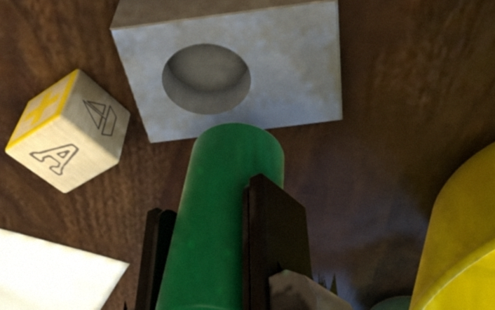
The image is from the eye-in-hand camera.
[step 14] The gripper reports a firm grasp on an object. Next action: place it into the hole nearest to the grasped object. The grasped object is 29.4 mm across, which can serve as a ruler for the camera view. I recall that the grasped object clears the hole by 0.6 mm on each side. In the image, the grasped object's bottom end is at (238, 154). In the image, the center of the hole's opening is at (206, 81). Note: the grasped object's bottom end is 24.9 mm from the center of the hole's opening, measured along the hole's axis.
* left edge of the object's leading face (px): (192, 150)
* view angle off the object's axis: 46 deg
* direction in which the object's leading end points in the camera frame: [0.06, -0.62, 0.78]
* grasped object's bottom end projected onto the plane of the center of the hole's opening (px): (237, 105)
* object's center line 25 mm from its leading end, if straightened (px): (239, 218)
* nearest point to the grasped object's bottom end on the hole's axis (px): (203, 130)
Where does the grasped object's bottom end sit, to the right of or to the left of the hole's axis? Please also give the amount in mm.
right, 11.1 mm
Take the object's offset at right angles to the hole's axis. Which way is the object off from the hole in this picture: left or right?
right
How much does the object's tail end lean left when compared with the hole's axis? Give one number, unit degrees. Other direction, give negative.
6
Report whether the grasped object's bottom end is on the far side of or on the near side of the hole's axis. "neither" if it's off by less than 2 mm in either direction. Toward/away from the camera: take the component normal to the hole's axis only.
far side
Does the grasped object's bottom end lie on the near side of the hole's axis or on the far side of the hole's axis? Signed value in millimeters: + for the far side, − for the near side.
10.4
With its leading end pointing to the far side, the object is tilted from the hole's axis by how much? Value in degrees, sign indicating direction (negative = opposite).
-1
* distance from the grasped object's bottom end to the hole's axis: 15.2 mm
